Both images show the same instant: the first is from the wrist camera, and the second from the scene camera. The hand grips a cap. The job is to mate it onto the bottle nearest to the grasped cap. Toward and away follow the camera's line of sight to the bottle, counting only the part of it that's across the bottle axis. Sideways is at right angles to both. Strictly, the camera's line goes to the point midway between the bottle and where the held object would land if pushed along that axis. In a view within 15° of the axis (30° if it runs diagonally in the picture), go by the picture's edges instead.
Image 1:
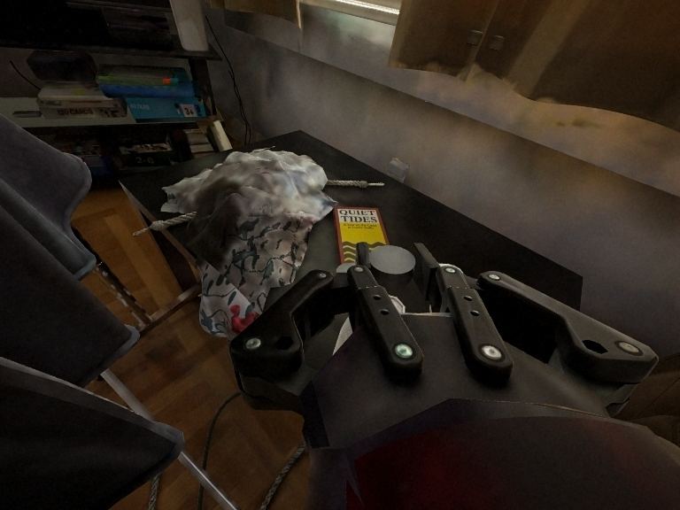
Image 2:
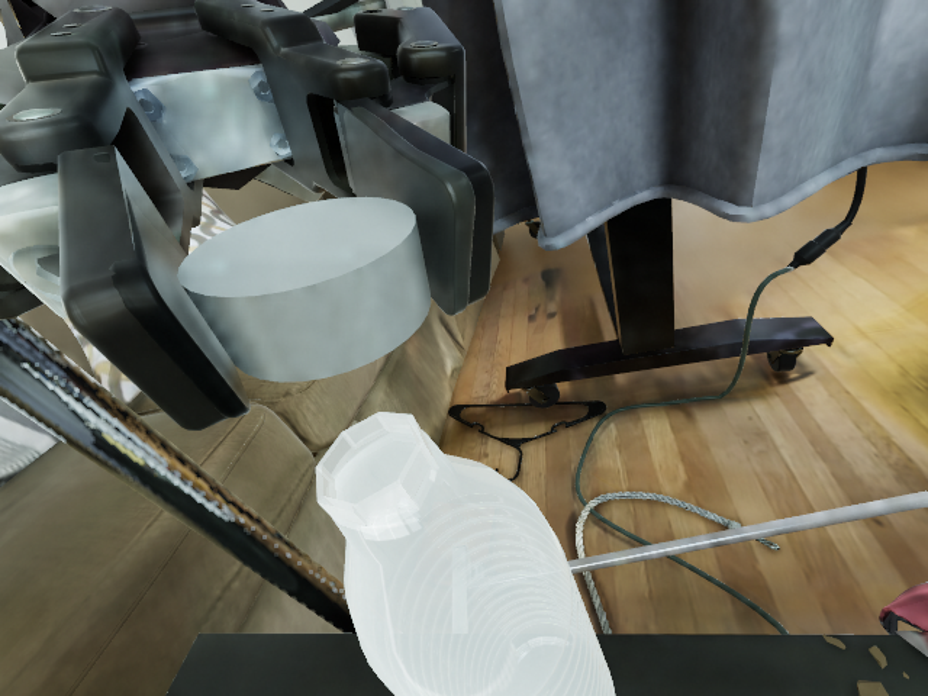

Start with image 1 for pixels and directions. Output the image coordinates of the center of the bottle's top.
x=389, y=308

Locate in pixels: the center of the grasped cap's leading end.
x=389, y=272

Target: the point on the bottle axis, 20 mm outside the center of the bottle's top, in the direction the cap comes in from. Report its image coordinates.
x=398, y=293

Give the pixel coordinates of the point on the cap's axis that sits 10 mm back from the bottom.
x=391, y=261

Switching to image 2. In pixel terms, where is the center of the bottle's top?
x=368, y=455

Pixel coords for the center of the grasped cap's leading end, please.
x=333, y=312

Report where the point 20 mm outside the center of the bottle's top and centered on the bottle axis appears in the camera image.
x=315, y=386

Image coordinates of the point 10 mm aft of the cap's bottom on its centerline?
x=309, y=250

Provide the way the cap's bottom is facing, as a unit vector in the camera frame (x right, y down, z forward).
[0.11, 0.77, 0.63]

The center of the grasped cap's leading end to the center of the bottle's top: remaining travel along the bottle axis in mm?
32.6 mm

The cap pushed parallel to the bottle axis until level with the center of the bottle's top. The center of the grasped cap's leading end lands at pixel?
x=418, y=447

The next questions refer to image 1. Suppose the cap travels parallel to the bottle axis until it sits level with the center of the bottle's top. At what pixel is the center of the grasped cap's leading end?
x=377, y=298

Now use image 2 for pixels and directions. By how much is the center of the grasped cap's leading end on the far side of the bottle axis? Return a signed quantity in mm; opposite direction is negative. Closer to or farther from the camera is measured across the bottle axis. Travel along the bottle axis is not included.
-7.3

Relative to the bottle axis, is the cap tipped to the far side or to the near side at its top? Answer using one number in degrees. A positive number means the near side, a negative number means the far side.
10

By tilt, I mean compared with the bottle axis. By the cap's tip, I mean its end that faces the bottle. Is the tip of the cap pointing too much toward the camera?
No

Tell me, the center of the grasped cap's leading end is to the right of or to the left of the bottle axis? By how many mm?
right, 8.9 mm

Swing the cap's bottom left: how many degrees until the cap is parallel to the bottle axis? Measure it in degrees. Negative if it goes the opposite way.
-8
